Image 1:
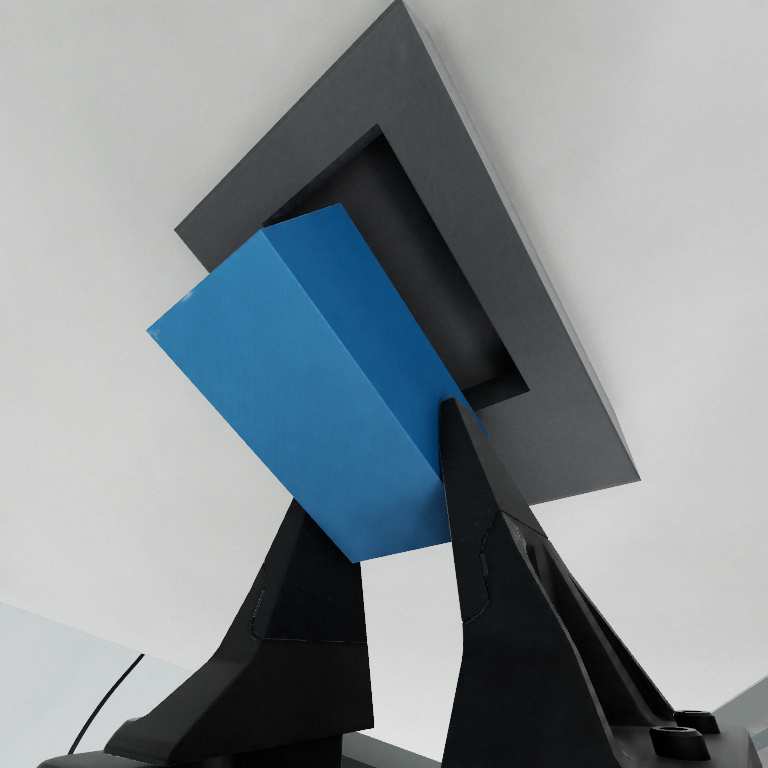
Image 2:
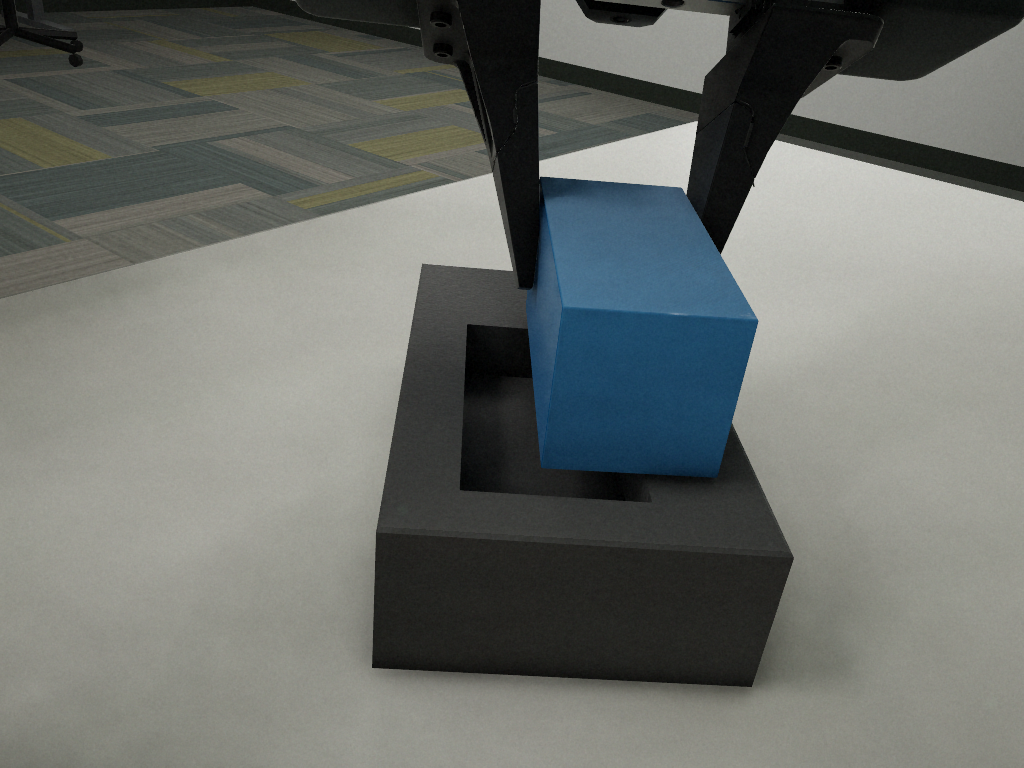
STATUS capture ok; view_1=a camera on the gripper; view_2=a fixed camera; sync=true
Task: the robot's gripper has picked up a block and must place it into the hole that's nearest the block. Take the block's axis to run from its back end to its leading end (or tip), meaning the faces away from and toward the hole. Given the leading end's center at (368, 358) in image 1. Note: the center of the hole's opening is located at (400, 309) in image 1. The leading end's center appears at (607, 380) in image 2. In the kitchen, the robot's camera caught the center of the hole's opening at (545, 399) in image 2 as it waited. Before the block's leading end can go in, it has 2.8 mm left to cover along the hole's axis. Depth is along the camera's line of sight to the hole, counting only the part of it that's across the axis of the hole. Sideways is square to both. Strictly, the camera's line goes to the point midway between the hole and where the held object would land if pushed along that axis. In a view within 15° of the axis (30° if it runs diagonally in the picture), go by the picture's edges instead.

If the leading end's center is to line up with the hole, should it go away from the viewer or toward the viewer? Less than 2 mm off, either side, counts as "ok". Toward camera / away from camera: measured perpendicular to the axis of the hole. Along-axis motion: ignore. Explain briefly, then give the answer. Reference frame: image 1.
Image 1: leading end at (368, 358), hole at (400, 309)
Image 2: leading end at (607, 380), hole at (545, 399)
Let g be the gap along the axis, d the offset away from image 1's camera, and s the offset to the right in image 1
s ≈ -0.9 mm
In image 1 it looks 17.7 mm out along the axis: 0.43 g + 0.9 d + 0.01 s = 17.7
In image 2 it looks 7.3 mm out along the axis: 0.87 g + 0.29 d + 0.4 s = 7.3
Solving: g = 2.7 mm, d = 18.4 mm
Answer: toward
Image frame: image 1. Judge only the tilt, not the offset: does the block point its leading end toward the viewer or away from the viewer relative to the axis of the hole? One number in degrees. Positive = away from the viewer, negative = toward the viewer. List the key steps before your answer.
Leading end at (368, 358)
30 mm back along its center line: (333, 411)
If it were straight, that would be at (335, 415)
The difference has a component of 2.4 px toward the viewer
At about 2.96 px/mm, that's 2.4 / 2.96 = 0.8 mm
Its back end leans asin(0.8 / 30) = 2° that way, so its leading end points away from the viewer
Answer: 2
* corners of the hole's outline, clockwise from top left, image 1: (261, 223), (377, 122), (530, 390), (415, 433)
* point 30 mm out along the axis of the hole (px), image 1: (372, 359)
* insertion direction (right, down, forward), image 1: [0.25, -0.53, 0.81]
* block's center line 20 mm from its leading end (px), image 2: (619, 311)
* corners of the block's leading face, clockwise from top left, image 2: (525, 306), (657, 315), (717, 478), (540, 468)
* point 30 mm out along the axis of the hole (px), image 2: (560, 291)
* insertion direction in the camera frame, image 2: [-0.10, 0.87, 0.49]
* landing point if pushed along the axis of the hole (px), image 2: (606, 389)
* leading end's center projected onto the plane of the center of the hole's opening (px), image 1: (371, 354)
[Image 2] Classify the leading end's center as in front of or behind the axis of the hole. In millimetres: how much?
10.4 mm behind
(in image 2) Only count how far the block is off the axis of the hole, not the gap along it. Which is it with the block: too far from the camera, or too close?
Too far from the camera, 10.4 mm.
